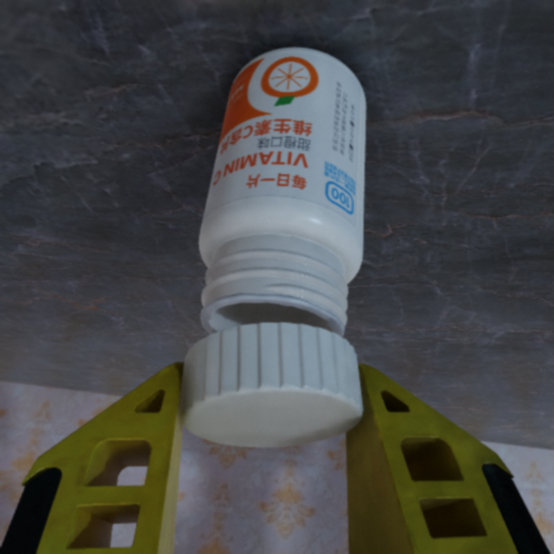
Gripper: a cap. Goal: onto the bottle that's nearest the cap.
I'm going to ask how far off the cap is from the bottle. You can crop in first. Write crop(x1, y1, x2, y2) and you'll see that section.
crop(140, 260, 390, 510)
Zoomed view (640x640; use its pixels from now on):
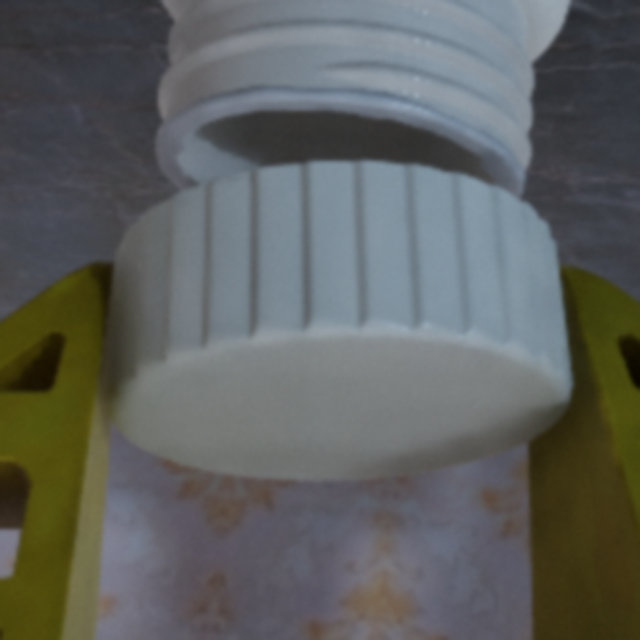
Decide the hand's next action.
Swing the cap's tail end 7° left and 7° to the far side, pivoting on its leading end. Move the cap 0.9 mm left and 2.7 mm to the near side. Then push it straight on.
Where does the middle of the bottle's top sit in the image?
[337, 179]
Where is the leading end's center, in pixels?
[336, 265]
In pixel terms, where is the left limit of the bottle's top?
[151, 158]
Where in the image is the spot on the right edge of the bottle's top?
[523, 201]
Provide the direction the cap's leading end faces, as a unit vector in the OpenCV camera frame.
[-0.03, -0.83, 0.56]
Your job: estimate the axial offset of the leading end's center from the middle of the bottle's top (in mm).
7.7
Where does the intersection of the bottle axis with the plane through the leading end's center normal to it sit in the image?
[328, 255]
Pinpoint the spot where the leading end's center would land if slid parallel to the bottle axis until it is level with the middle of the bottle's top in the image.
[344, 190]
